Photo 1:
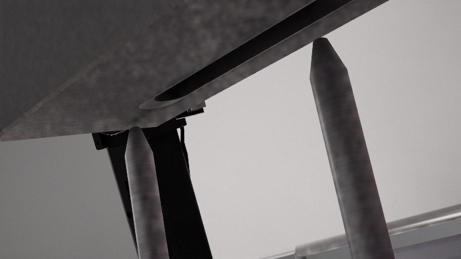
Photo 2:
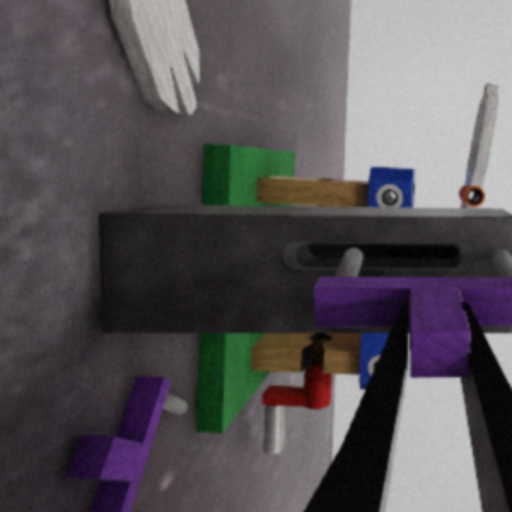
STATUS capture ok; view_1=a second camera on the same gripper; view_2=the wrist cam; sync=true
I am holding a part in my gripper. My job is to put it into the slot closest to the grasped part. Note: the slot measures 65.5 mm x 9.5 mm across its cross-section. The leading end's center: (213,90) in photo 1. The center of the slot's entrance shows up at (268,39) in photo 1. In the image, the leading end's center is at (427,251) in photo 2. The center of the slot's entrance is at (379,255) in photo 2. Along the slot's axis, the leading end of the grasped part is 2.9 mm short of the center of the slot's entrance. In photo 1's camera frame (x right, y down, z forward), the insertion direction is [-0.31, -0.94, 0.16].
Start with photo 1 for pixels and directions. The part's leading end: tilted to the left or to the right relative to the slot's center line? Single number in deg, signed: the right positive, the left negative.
+7

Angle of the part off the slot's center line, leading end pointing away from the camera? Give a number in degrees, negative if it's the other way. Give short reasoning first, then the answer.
If it were straight, the part would be seen about 76° from end-on
It's seen about 72° from end-on
Its tail end leans 76 - 72 = 4° nearer to the camera, so its leading end points further from the camera
Answer: +4

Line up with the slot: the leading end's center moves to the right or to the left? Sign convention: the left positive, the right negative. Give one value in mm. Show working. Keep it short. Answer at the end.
Leading end at (213,90), slot at (268,39)
Gap along the axis ≈ 2.9 mm
Pushed straight in, it lands at (209,78)
Its miss has a component of 68.0 px to the left
Scale that way ≈ 4.83 px/mm
Offset = 68.0 / 4.83 = 14.1 mm
Answer: -14.1

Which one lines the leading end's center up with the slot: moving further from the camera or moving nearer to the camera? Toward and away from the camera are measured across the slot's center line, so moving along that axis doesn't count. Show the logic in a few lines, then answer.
Leading end at (213,90), slot at (268,39)
Gap along the axis ≈ 2.9 mm
Pushed straight in, it lands at (209,78)
Its miss has a component of 17.6 px further from the camera
Scale that way ≈ 1.35 px/mm
Offset = 17.6 / 1.35 = 13.0 mm
Answer: Nearer
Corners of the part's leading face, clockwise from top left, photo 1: (125,129), (322,33), (332,37), (136,130)
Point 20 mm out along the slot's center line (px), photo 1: (302,135)
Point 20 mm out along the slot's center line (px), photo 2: (373,265)
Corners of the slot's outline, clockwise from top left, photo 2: (296,243), (461,244), (461,268), (296,267)
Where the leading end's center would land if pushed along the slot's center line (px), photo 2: (427,250)
